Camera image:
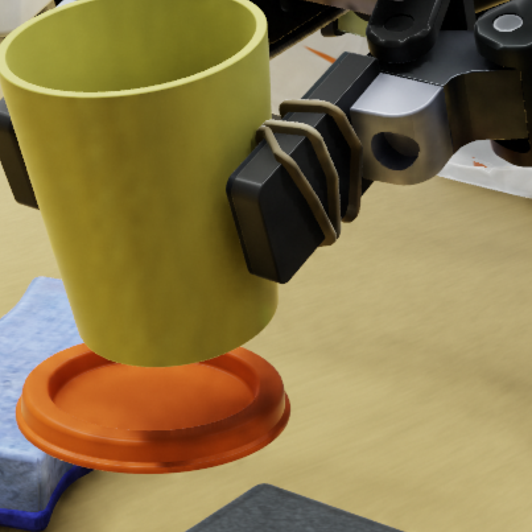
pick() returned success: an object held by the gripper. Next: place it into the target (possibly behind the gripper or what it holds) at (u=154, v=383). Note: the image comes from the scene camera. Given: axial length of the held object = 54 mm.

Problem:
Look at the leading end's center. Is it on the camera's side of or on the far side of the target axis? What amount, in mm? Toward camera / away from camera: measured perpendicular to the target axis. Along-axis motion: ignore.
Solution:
14.0 mm to the camera's side

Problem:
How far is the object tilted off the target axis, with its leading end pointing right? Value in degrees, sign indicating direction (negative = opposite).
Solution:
9

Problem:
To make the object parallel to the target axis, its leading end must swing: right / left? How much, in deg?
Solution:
9° left

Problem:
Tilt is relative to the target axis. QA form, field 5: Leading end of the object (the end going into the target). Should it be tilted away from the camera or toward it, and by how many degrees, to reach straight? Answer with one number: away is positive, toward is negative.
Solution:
-8°

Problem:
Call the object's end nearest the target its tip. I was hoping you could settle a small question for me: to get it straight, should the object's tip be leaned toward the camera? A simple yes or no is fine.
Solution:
Yes

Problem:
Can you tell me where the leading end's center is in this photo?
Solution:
(178, 313)

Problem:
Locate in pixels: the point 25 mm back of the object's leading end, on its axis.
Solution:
(157, 190)

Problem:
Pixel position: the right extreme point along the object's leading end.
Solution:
(279, 299)

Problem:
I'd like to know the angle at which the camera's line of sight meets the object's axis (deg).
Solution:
59

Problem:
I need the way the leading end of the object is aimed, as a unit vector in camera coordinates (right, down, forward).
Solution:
[0.09, 0.87, 0.49]

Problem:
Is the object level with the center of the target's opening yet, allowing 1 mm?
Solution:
no

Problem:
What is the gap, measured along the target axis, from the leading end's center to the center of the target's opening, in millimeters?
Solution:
20.5

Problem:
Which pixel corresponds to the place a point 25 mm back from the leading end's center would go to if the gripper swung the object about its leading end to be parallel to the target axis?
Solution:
(180, 181)

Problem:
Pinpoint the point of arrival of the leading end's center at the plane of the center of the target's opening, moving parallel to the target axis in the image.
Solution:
(178, 415)

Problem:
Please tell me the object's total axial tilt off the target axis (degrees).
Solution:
12
